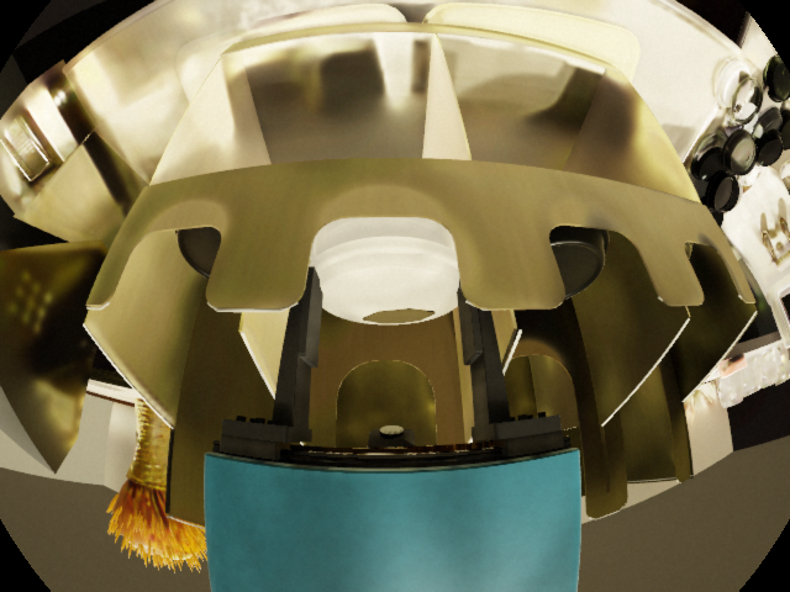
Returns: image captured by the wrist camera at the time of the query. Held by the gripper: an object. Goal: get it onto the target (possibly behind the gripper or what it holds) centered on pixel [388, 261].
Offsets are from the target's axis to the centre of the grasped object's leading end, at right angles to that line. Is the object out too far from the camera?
Yes

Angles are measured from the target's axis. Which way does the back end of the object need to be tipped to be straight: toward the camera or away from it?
The back end needs to be tipped toward the camera.

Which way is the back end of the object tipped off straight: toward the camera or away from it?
The back end is tipped away from the camera.

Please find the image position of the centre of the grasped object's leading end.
[389, 282]

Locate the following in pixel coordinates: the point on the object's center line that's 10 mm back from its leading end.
[389, 299]

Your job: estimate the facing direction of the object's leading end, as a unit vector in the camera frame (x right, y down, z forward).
[-0.02, -0.92, 0.39]

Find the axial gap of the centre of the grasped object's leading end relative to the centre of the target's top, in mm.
12

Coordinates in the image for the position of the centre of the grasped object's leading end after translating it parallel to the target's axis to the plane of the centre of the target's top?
[389, 265]
